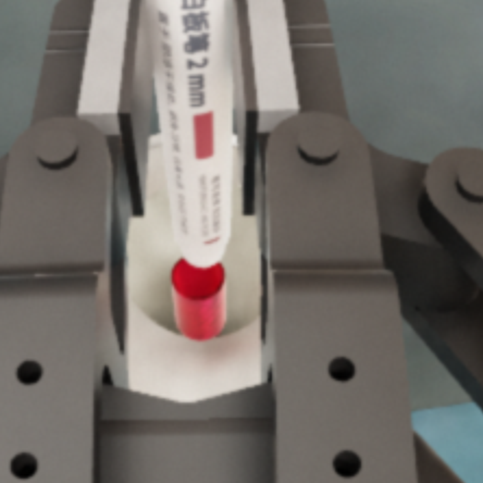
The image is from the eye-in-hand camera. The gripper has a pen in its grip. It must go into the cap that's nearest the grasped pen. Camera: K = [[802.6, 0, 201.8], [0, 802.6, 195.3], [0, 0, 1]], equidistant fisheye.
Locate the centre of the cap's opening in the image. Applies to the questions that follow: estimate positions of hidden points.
(198, 275)
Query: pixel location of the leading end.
(203, 263)
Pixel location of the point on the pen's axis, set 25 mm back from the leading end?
(202, 229)
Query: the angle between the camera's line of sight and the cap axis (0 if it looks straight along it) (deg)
27.0 degrees
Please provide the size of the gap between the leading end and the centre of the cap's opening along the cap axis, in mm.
4.1 mm
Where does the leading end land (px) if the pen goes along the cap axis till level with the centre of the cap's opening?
(204, 270)
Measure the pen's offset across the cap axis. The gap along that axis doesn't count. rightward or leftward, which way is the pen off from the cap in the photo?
rightward
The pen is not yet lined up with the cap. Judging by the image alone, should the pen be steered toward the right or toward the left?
Toward the left
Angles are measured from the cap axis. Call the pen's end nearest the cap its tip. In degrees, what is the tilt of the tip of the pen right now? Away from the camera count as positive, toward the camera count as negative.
+7.2°
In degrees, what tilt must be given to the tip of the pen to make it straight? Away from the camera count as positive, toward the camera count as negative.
-7.2°
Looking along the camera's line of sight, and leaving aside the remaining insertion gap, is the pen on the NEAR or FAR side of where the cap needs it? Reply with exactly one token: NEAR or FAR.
FAR
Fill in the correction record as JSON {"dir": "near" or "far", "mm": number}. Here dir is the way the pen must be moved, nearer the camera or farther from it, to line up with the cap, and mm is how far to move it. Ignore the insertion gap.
{"dir": "near", "mm": 1.6}
